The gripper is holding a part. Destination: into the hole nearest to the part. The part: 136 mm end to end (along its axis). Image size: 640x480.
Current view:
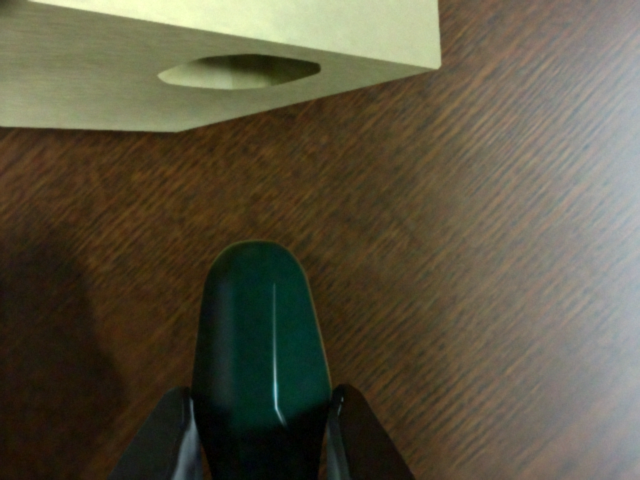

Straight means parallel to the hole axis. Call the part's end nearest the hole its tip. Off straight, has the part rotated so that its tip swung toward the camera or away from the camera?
Away from the camera
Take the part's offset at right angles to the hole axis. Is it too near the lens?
No
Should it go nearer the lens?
Yes
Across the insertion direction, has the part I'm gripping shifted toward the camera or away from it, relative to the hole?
It has shifted away from the camera.
